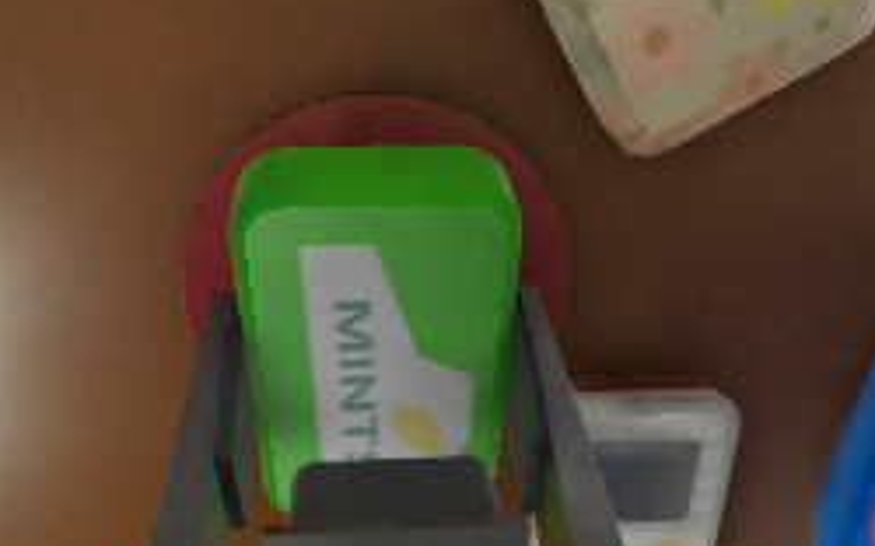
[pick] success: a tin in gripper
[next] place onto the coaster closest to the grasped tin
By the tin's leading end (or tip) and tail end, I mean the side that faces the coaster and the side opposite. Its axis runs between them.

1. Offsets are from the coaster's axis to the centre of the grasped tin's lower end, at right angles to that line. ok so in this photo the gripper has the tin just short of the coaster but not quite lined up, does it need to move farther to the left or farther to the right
farther to the right

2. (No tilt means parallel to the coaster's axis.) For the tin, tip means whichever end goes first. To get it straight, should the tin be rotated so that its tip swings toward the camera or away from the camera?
Away from the camera

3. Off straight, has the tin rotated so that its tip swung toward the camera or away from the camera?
Toward the camera

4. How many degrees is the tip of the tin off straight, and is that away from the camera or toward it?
13°, toward the camera
